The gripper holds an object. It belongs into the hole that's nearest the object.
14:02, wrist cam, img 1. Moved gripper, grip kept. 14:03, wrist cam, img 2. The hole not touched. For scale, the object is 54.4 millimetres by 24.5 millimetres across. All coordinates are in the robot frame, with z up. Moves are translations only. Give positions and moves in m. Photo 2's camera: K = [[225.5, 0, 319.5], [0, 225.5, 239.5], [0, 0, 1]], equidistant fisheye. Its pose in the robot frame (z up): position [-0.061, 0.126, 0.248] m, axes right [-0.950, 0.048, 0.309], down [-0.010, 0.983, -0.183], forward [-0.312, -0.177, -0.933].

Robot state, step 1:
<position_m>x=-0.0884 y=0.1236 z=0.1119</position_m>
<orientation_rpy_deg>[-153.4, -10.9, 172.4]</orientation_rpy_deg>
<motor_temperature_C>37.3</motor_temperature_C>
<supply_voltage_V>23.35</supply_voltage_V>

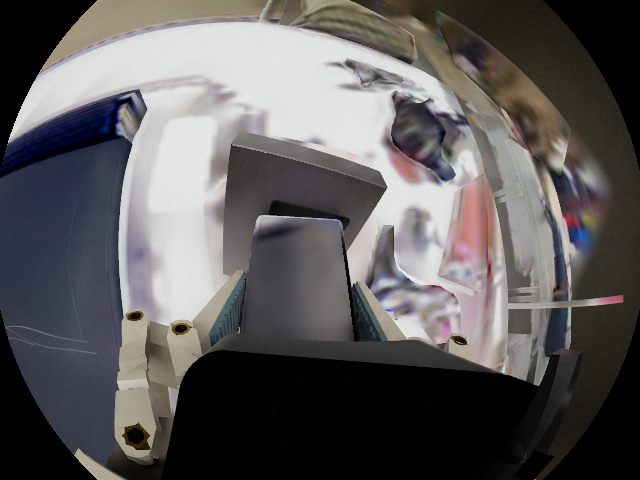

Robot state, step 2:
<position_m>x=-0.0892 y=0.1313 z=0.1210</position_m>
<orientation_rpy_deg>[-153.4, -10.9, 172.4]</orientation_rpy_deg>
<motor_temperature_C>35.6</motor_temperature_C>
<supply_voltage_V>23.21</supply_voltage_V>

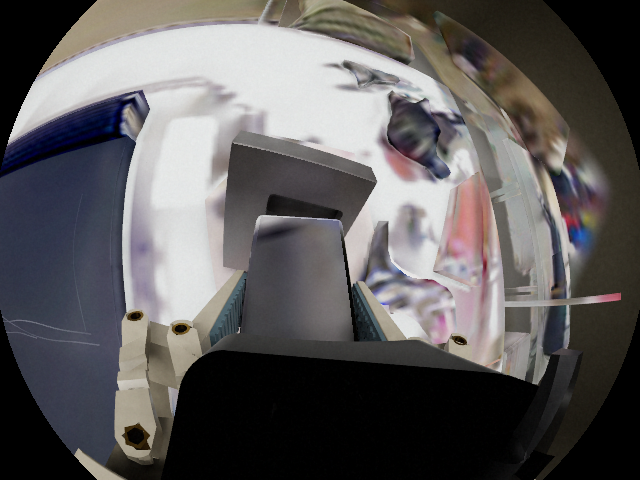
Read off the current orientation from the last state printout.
[-153.4, -10.9, 172.4]
